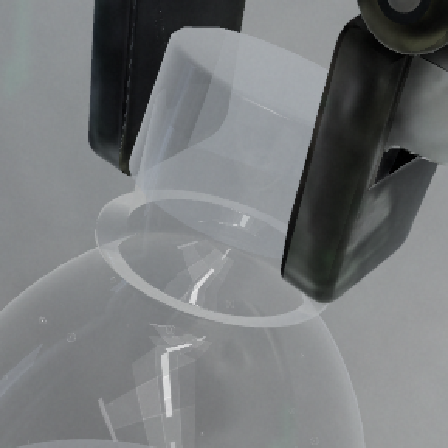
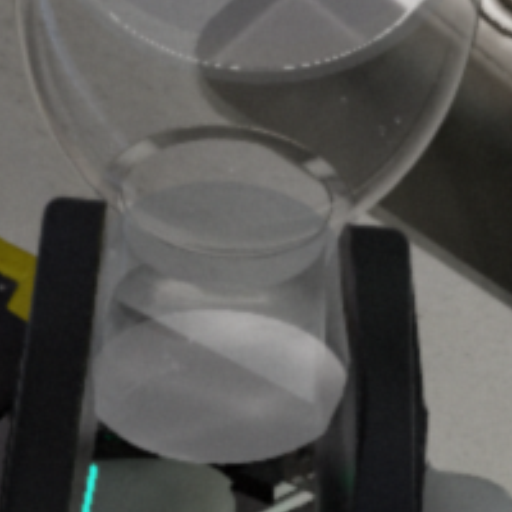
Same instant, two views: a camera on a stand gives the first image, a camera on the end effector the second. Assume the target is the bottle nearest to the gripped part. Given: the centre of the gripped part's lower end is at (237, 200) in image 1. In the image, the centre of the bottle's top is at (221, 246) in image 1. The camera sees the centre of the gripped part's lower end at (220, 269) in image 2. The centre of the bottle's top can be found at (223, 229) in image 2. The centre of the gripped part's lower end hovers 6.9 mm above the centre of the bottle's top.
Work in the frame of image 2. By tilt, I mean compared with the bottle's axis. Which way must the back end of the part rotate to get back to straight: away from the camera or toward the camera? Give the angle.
Away from the camera, 5°
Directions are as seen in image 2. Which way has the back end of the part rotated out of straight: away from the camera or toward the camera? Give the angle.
Toward the camera, 5°
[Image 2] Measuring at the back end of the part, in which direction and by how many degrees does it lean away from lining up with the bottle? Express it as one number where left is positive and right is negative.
-3°
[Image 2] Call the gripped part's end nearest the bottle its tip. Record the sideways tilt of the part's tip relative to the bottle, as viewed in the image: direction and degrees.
Left, 3°
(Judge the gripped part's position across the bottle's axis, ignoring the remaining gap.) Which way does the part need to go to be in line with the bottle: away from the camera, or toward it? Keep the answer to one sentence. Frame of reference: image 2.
It needs to go away from the camera.
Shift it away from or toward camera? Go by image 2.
Away
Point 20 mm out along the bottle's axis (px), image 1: (260, 110)
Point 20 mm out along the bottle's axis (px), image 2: (210, 366)
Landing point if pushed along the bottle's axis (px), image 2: (224, 225)
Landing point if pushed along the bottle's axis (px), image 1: (224, 245)
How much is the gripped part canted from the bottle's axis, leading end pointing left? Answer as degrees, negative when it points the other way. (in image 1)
+5
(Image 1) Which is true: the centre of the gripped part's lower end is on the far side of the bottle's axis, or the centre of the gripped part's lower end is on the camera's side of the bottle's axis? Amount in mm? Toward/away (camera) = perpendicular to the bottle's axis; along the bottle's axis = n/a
Far side, 0.6 mm
